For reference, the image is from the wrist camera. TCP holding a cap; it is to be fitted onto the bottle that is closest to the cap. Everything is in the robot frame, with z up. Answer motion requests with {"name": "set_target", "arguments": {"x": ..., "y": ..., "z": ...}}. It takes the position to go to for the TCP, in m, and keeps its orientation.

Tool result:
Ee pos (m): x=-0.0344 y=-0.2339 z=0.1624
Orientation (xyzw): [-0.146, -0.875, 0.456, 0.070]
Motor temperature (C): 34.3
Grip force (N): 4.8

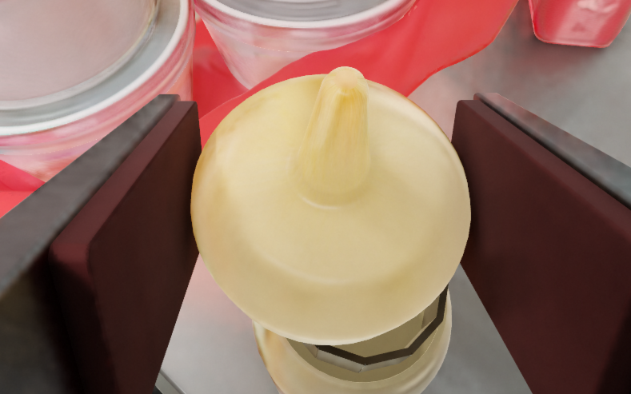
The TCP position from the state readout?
x=-0.0344 y=-0.2339 z=0.1624
